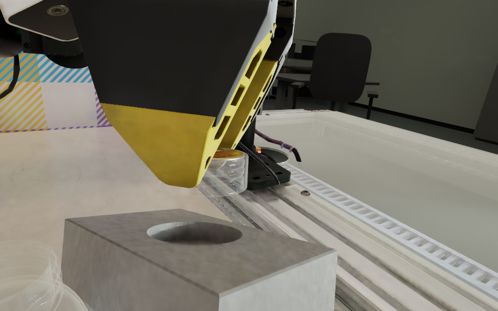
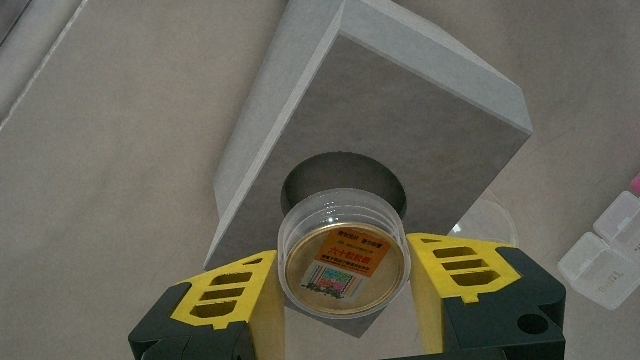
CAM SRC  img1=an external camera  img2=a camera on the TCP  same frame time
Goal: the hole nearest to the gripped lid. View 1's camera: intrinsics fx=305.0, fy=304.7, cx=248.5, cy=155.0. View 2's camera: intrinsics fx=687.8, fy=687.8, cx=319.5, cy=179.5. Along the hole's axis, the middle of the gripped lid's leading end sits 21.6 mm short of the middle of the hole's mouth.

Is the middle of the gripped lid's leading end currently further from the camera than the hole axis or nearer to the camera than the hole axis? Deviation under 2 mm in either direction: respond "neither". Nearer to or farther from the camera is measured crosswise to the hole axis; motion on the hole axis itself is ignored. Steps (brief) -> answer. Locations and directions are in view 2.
View 2: leading end at [340, 240], hole at [342, 205]
View 1: leading end at [204, 184], hole at [195, 231]
Let g be the gap along the axis, d the offset away from view 2's camera, and s the offset to the right in view 2
s ≈ 0.9 mm
In view 2 it looks 10.8 mm out along the axis: 0.6 g + 0.8 d = 10.8
In view 1 it looks 20.5 mm out along the axis: 0.97 g + 0.11 d - 0.21 s = 20.5
Solving: g = 21.6 mm, d = -2.7 mm
Answer: nearer
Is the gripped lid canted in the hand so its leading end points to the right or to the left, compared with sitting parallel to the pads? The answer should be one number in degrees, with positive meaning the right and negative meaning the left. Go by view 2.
-1
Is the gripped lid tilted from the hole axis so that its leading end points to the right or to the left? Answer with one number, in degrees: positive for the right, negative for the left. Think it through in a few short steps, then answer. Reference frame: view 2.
Leading end at [340, 240]
10 mm back along its center line: [343, 260]
If it were straight, that would be at [337, 261]
The difference has a component of 5.6 px to the right
At about 3.39 px/mm, that's 5.6 / 3.39 = 1.7 mm
Its rear end leans asin(1.7 / 10) = 10° that way, so its leading end points to the left
Answer: -10
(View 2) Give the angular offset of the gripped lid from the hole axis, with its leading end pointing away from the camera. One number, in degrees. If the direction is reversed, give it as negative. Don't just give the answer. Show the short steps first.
If it were straight, the gripped lid would be seen about 40° from end-on
It's seen about 38° from end-on
Its rear end leans 40 - 38 = 2° nearer to the camera, so its leading end points further from the camera
Answer: 2
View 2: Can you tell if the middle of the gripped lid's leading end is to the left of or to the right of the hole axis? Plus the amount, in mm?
0.9 mm right
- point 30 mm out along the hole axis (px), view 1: [200, 165]
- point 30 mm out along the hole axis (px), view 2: [334, 264]
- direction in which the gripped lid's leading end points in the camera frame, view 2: [-0.06, -0.54, 0.84]
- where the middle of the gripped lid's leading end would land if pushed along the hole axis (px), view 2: [346, 198]
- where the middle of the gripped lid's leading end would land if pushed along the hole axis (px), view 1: [200, 232]
